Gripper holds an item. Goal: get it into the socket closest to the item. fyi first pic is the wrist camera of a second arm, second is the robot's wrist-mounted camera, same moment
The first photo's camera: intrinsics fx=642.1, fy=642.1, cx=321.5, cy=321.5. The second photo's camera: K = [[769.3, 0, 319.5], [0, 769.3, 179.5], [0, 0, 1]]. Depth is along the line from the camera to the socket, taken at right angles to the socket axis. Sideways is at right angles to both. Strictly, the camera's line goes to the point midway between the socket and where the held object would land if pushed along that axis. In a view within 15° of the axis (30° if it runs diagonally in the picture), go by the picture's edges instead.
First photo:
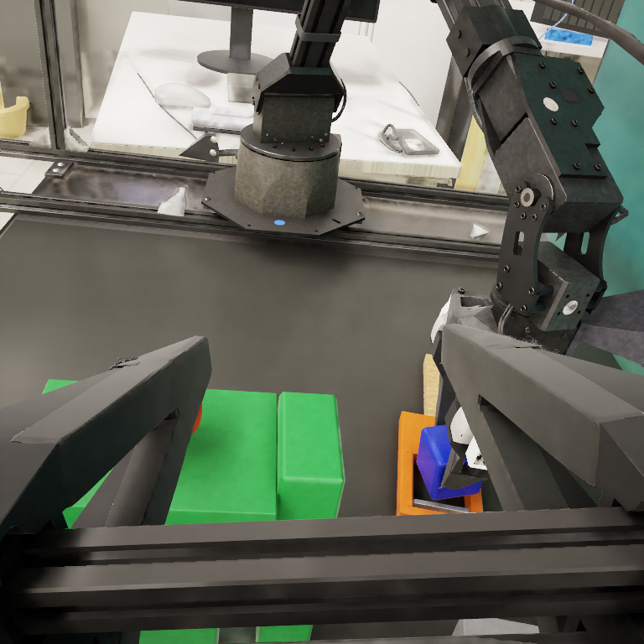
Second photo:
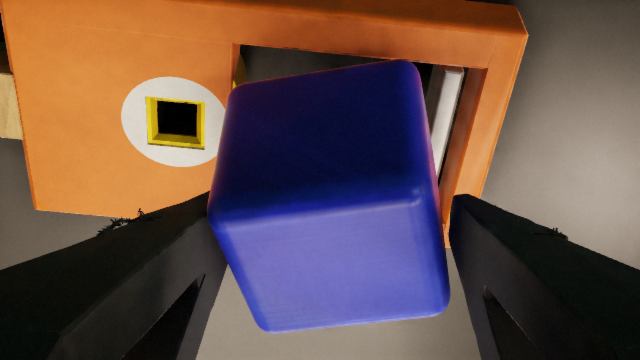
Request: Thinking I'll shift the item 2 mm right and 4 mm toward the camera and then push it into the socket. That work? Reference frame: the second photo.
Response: No. That move goes the wrong way. Swing the item's tail end 5.7 degrees toward the camera, pivoting on its leading end. Turn it 17.8 degrees clockwise, as seen from its tail end. Shift the item 2 mm right and 4 mm away from the camera. Then slide it straight in.

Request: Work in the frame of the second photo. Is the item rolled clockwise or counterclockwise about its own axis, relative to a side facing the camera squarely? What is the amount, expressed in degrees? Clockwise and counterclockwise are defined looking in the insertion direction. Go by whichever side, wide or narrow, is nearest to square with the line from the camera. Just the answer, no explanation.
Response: 12.1 degrees counterclockwise
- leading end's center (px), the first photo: [446, 478]
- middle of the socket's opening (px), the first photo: [440, 483]
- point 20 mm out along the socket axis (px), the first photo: [447, 465]
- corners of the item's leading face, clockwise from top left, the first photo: [415, 463], [460, 457], [479, 495], [431, 501]
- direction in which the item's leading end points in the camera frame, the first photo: [-0.03, 0.82, 0.57]
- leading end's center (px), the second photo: [337, 133]
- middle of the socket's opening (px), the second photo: [347, 140]
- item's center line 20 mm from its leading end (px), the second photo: [336, 196]
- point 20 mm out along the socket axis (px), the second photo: [347, 194]
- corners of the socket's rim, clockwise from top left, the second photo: [232, 43], [486, 69], [445, 223], [226, 202]
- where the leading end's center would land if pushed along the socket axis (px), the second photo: [337, 125]
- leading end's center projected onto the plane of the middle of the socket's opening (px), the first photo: [445, 481]

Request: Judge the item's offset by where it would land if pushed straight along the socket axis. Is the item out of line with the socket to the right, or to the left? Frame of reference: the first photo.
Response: right

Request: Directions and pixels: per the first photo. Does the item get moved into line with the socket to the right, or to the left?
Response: left
